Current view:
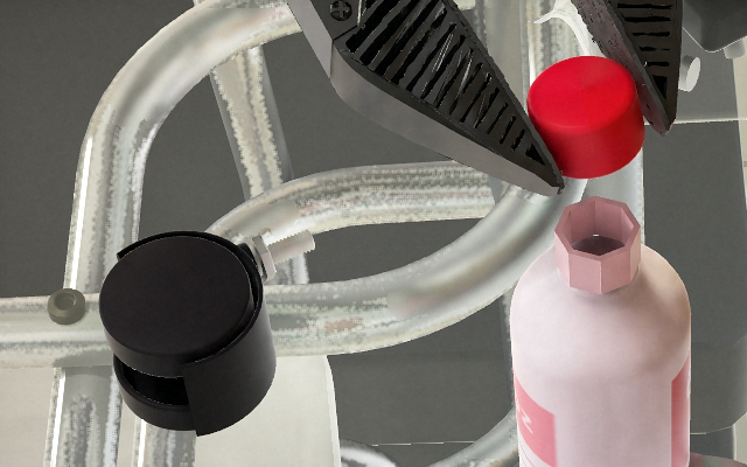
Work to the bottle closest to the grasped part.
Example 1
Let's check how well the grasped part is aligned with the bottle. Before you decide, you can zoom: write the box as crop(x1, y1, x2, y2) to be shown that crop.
crop(420, 50, 730, 360)
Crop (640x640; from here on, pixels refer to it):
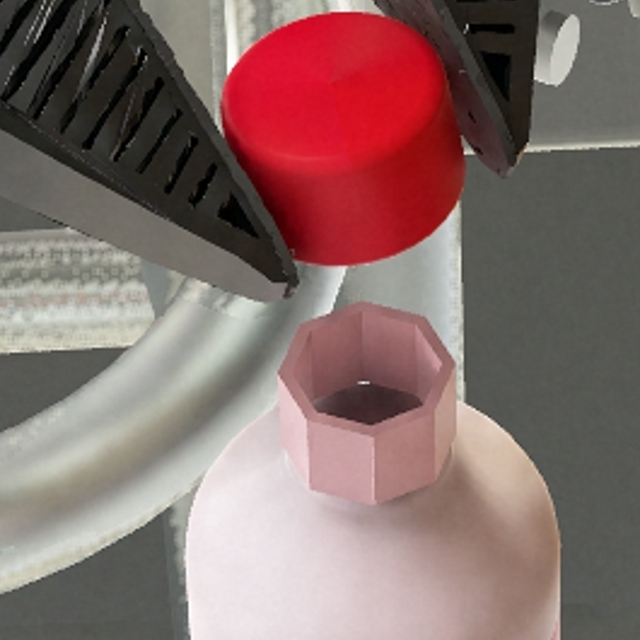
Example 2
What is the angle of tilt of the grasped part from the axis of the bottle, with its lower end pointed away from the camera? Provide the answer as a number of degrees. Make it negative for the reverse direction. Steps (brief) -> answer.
If it were straight, the grasped part would be seen about 42° from end-on
It's seen about 45° from end-on
Its back end leans 45 - 42 = 3° farther from the camera, so its lower end points closer to the camera
=> -3
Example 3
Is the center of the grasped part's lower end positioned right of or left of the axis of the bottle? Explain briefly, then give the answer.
Lower end at (352, 189), bottle at (368, 367)
Gap along the axis ≈ 26.0 mm
Pushed straight on, it lands at (359, 351)
Its miss has a component of 8.3 px left
Scale that way ≈ 9.39 px/mm
Offset = 8.3 / 9.39 = 0.9 mm
=> Left
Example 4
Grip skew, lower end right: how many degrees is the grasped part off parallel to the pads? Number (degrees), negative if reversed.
-2
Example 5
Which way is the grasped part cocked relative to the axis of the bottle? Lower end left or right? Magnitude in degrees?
Right, 7°
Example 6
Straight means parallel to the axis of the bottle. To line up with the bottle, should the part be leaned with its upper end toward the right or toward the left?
Its upper end should be leaned toward the right.
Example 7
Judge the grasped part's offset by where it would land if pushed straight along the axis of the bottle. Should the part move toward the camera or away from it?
toward
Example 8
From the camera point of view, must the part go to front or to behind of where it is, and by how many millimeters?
To front, 2.3 mm
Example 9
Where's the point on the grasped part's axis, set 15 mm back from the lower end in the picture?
(331, 87)
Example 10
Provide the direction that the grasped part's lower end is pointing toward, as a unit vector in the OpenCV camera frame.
[0.20, 0.67, 0.72]
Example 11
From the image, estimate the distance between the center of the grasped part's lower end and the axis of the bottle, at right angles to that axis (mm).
2.5 mm
